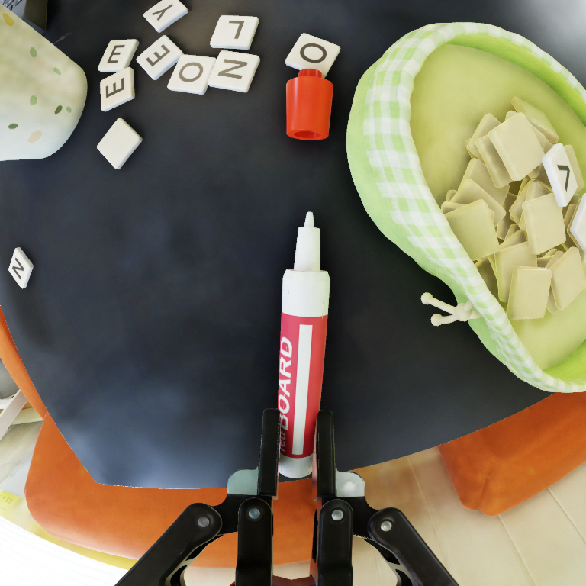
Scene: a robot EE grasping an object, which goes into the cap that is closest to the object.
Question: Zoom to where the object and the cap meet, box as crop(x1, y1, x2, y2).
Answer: crop(210, 100, 420, 310)
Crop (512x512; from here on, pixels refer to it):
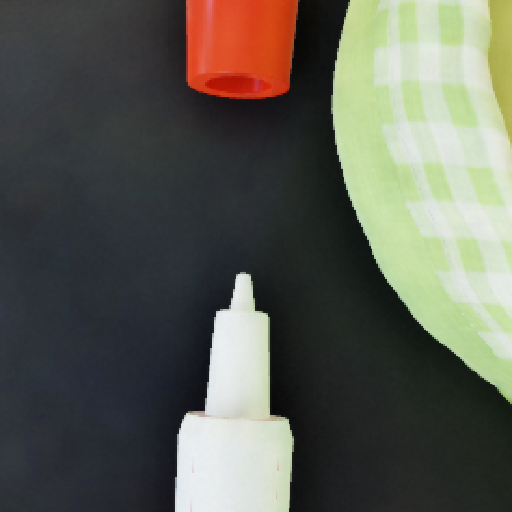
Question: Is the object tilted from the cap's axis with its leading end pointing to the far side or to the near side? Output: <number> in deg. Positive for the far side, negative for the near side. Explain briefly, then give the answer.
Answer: If it were straight, the object would be seen about 89° from end-on
It's seen about 82° from end-on
Its tail end leans 89 - 82 = 7° to the near side, so its leading end points to the far side
Answer: 7
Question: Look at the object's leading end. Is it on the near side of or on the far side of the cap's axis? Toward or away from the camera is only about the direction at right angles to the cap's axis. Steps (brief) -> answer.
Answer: Leading end at (244, 273), cap at (238, 85)
Gap along the axis ≈ 30.8 mm
Pushed straight in, it lands at (253, 82)
Its miss has a component of 4.0 px to the near side
Scale that way ≈ 1.66 px/mm
Offset = 4.0 / 1.66 = 2.4 mm
Answer: near side
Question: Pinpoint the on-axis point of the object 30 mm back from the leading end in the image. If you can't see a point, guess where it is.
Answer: (234, 465)
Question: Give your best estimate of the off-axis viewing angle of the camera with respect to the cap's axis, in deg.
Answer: 74°
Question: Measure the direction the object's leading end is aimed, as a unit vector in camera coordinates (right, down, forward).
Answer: [0.05, -0.99, -0.14]
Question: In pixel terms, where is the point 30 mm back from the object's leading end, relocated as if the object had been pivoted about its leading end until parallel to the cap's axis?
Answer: (233, 461)
